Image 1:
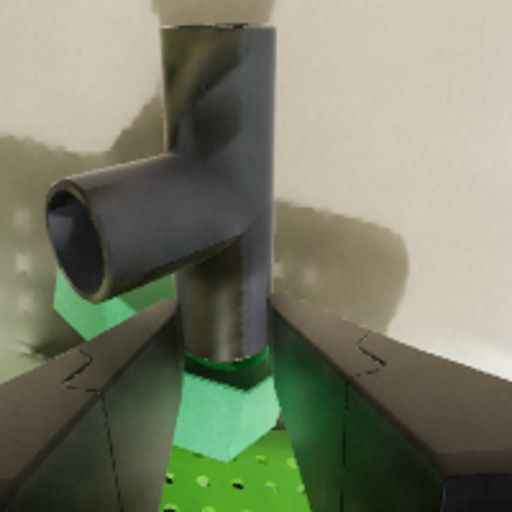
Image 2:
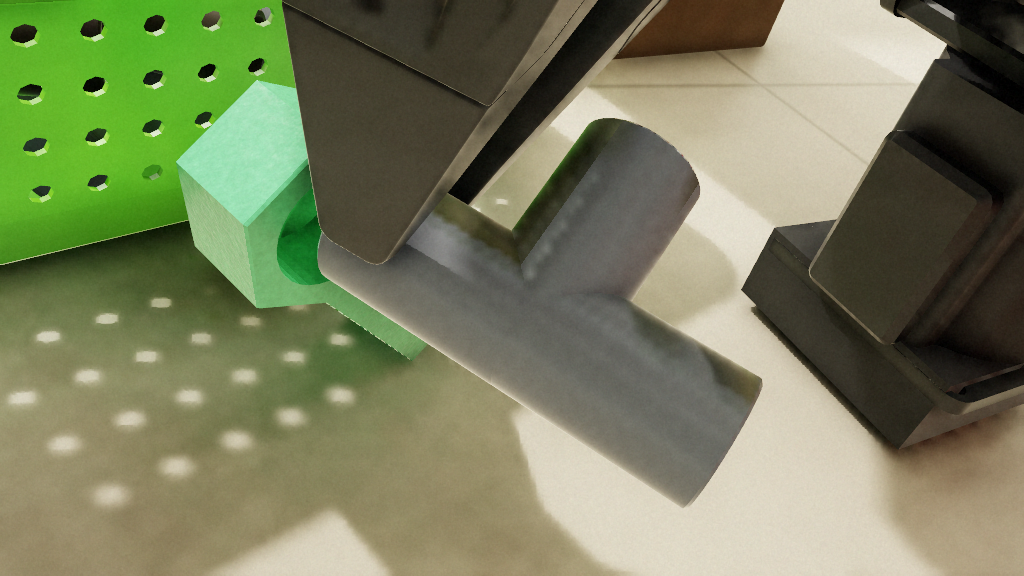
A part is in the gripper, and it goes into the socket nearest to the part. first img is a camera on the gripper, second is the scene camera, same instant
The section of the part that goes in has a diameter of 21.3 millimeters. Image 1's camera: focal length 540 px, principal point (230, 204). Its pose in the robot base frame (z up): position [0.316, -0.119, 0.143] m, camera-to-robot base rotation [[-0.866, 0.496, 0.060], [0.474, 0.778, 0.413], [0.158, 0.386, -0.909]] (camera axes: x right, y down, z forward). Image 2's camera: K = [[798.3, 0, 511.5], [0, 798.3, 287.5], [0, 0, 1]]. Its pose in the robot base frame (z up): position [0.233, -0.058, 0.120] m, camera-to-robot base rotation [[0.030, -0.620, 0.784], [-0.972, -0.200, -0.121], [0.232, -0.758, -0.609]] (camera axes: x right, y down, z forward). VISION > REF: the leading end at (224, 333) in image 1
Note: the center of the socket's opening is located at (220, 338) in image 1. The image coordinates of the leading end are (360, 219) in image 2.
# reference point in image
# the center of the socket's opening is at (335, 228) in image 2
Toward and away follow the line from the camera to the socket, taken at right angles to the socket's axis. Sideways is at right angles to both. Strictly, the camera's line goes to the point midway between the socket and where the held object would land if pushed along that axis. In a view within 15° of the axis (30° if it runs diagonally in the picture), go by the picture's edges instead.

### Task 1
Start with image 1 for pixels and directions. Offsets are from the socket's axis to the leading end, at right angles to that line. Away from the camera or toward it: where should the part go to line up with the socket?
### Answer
Away from it
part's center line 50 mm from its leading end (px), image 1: (219, 108)
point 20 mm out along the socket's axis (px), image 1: (239, 263)
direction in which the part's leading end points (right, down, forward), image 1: [0.02, 0.94, 0.35]
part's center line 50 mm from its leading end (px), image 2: (631, 387)
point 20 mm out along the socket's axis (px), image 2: (415, 297)
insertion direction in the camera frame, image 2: [-0.71, -0.56, 0.43]
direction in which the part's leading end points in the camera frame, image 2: [-0.83, -0.51, 0.23]
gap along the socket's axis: 4.7 mm
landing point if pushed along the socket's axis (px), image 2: (342, 204)
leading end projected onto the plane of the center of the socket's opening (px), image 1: (220, 350)
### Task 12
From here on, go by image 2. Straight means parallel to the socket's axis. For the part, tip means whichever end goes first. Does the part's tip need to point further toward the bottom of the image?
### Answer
No
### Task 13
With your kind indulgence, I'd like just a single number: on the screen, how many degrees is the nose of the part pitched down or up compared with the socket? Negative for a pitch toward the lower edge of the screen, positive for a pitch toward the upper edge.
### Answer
-7.7°
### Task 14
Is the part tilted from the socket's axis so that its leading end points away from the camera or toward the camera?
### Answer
toward
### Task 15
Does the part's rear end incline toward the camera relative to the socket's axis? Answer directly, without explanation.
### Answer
no
